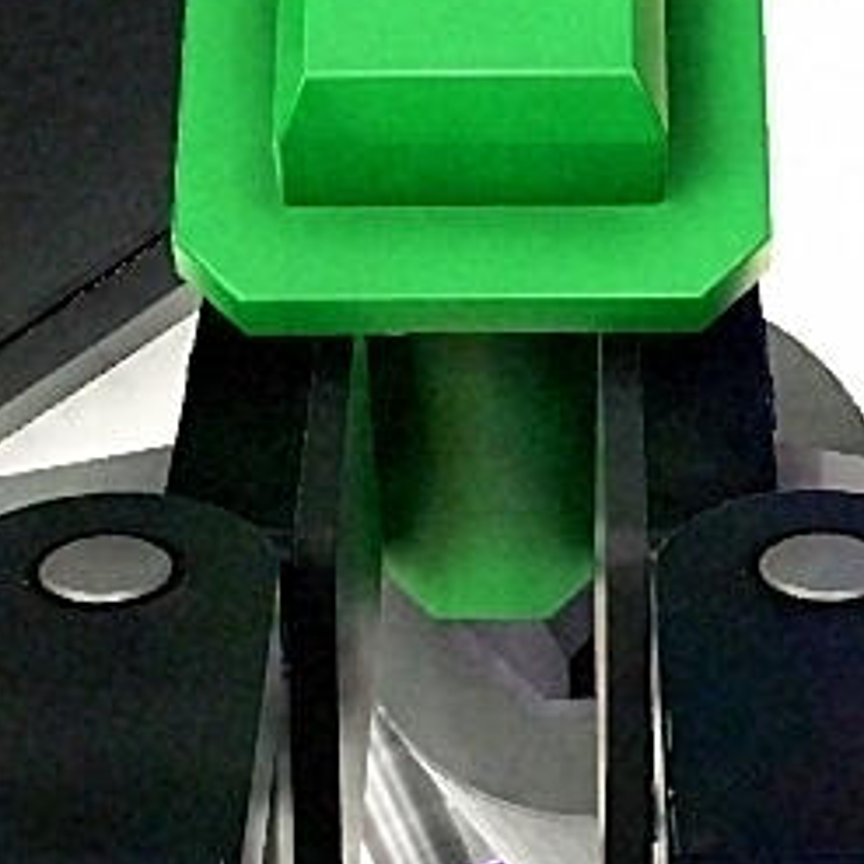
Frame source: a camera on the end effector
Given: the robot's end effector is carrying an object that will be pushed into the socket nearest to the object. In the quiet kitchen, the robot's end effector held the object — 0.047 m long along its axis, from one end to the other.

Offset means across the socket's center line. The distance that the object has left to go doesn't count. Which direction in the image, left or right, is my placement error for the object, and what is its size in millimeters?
Left, 3.1 mm
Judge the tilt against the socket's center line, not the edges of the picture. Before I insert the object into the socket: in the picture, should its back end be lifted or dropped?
Dropped
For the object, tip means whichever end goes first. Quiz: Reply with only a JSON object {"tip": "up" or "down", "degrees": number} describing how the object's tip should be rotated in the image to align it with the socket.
{"tip": "up", "degrees": 7}
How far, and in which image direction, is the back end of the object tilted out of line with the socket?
12° to the right
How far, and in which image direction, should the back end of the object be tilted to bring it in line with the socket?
12° to the left
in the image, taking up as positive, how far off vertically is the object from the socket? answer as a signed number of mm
-2.1 mm
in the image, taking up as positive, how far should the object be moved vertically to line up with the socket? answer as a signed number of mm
+2.1 mm
